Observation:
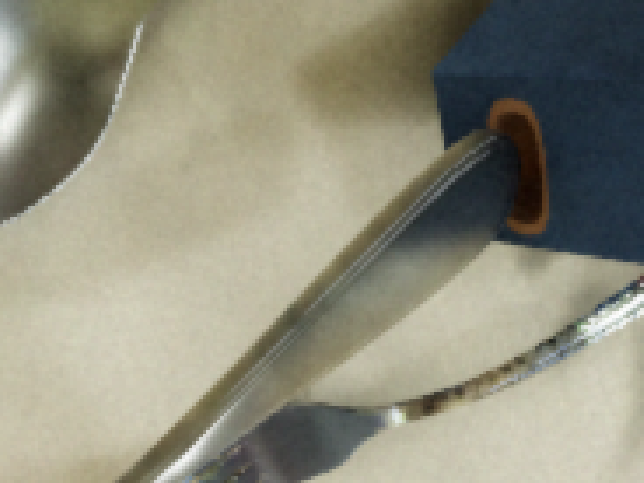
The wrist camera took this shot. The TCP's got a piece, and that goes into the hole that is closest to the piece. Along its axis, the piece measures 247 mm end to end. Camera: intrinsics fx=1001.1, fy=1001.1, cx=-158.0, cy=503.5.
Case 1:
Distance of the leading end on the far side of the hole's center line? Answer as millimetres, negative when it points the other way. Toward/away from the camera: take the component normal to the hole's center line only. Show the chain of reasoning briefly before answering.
Leading end at (511, 162), hole at (518, 170)
Gap along the axis ≈ 4.0 mm
Pushed straight in, it lands at (524, 146)
Its miss has a component of 23.8 px towards the camera
Scale that way ≈ 4.46 px/mm
Offset = 23.8 / 4.46 = 5.3 mm
So: -5.3
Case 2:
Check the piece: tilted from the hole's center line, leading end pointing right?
yes
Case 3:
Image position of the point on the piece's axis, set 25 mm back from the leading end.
(412, 250)
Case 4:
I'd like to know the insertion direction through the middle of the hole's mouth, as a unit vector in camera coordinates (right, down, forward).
[0.67, -0.73, 0.12]
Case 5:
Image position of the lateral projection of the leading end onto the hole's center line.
(505, 185)
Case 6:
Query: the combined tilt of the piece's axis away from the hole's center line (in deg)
7
